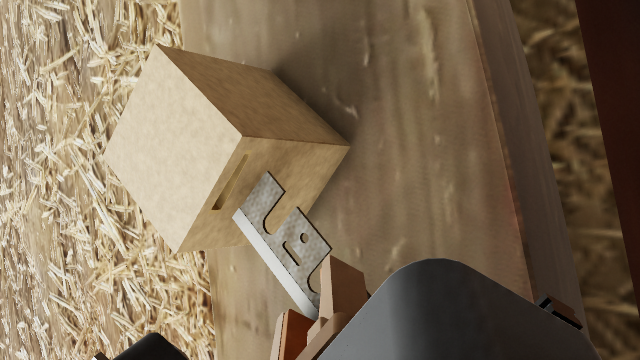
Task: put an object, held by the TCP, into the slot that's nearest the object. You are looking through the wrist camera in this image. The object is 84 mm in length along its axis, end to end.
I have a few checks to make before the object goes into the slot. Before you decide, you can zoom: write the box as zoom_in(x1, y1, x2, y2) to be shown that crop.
zoom_in(170, 80, 350, 260)
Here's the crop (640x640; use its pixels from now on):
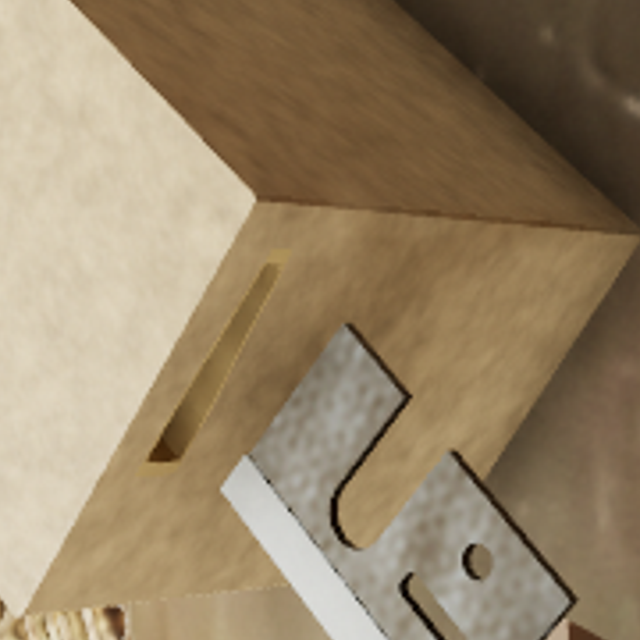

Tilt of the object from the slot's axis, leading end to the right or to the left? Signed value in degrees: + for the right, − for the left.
3

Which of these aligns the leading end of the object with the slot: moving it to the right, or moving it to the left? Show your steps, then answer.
Leading end at (286, 408), slot at (217, 365)
Gap along the axis ≈ 8.0 mm
Pushed straight in, it lands at (244, 360)
Its miss has a component of 23.1 px to the right
Scale that way ≈ 9.51 px/mm
Offset = 23.1 / 9.51 = 2.4 mm
Final answer: Left

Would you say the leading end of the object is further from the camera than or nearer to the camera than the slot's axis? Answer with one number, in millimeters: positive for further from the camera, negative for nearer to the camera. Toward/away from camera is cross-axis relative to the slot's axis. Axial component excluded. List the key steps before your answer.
Leading end at (286, 408), slot at (217, 365)
Gap along the axis ≈ 8.0 mm
Pushed straight in, it lands at (244, 360)
Its miss has a component of 13.0 px further from the camera
Scale that way ≈ 5.23 px/mm
Offset = 13.0 / 5.23 = 2.5 mm
Final answer: 2.5

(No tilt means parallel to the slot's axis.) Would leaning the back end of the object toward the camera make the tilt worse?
No
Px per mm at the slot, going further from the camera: 5.3
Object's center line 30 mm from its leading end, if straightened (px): (460, 603)
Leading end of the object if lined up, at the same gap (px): (260, 414)
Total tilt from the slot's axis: 5 deg
